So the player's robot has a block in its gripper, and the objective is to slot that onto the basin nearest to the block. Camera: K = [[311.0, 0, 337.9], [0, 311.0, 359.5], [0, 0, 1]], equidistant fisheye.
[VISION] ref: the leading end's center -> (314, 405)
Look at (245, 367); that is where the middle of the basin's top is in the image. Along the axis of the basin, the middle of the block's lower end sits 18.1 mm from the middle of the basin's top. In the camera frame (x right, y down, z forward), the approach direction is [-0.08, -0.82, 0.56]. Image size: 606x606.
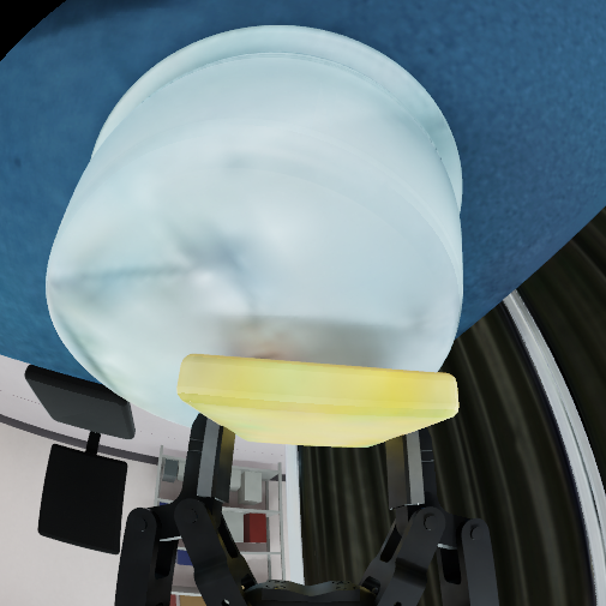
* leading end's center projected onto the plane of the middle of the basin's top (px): (312, 366)
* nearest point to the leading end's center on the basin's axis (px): (242, 406)
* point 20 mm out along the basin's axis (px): (242, 410)
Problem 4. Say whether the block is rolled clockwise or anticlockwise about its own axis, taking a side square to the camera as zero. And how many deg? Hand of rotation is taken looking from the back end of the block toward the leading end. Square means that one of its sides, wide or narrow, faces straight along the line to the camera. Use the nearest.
clockwise, 3°
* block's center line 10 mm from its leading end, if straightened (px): (315, 429)
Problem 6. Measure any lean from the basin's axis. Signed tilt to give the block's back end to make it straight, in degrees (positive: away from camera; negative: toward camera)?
-15°
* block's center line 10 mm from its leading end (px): (313, 430)
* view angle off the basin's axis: 57°
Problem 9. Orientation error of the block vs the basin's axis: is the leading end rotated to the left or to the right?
right
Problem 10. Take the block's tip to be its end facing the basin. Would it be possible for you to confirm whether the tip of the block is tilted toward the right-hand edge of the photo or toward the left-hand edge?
It is tilted toward the right-hand edge.
